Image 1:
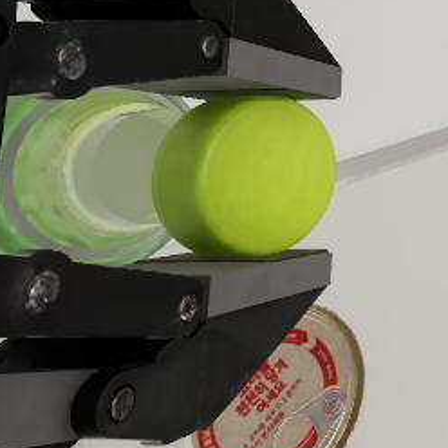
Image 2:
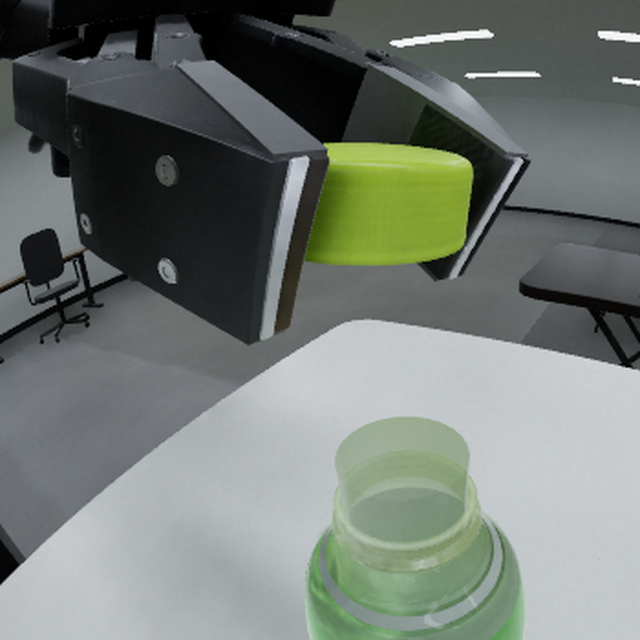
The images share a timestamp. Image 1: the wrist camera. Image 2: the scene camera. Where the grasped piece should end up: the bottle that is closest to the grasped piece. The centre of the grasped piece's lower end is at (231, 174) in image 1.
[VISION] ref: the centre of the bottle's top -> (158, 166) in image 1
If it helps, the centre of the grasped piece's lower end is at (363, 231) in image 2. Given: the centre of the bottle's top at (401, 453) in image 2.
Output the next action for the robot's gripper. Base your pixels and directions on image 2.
Tilt the grasped piece's rear end 5° left and 7° away from the camera, pivoting on its leading end. Shift the grasped piece 4 mm right and 1 mm toward the camera. Then guide it straight on.

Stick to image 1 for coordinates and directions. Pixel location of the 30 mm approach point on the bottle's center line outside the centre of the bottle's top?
(222, 162)

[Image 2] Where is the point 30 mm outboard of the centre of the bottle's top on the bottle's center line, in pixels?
(393, 298)

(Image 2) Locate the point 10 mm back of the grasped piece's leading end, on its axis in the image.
(367, 165)

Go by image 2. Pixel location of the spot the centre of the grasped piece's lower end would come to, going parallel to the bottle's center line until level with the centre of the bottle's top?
(380, 452)

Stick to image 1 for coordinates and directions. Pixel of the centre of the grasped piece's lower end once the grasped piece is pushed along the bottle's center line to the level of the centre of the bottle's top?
(141, 178)

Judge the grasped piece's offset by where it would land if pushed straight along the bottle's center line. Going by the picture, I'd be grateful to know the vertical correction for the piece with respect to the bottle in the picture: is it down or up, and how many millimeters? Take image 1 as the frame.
Up, 3 mm
